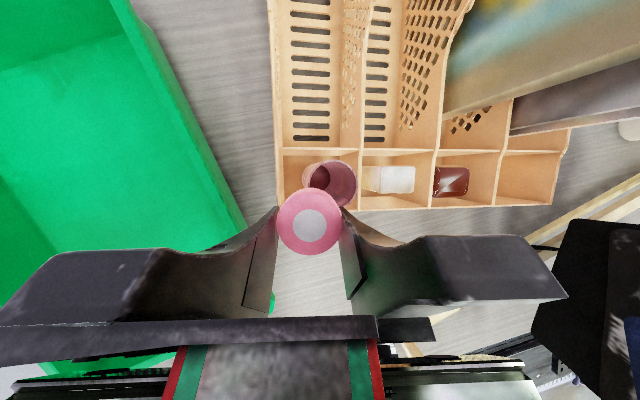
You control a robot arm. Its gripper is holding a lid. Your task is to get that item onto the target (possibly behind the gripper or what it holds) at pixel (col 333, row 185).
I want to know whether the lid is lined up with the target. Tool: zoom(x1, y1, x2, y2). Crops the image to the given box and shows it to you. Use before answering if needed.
zoom(240, 90, 440, 290)
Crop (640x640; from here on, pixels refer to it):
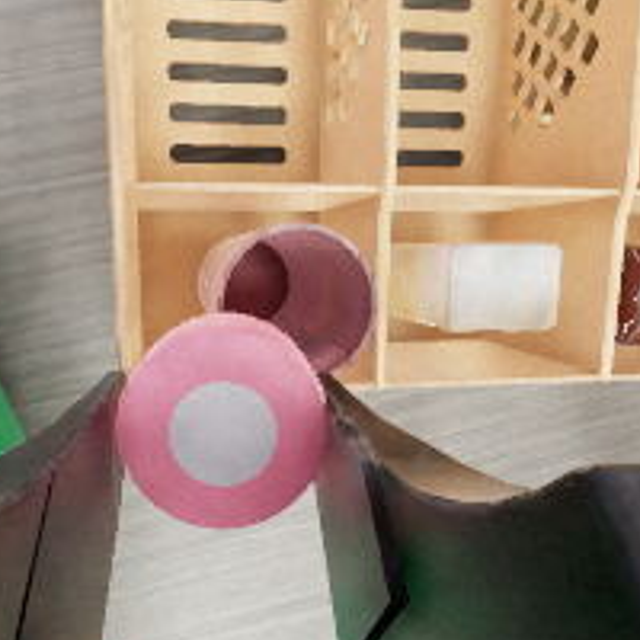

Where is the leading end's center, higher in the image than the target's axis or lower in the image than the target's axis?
Lower

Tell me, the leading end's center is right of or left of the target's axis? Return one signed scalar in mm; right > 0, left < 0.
-19

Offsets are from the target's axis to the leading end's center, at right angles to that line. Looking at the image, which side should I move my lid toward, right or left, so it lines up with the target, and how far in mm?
Right, 19 mm

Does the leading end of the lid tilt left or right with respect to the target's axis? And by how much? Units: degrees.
6 degrees right

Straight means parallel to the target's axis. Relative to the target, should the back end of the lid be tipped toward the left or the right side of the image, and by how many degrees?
Toward the right side, 6 degrees

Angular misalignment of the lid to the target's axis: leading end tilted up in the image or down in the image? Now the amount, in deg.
0 degrees
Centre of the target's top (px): (298, 306)
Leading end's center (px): (225, 403)
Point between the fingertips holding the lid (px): (224, 365)
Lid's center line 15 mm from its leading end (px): (224, 420)
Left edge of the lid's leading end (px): (133, 404)
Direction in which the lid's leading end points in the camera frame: [-0.03, -0.16, 0.99]
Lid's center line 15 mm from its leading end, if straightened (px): (231, 420)
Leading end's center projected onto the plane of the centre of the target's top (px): (223, 397)
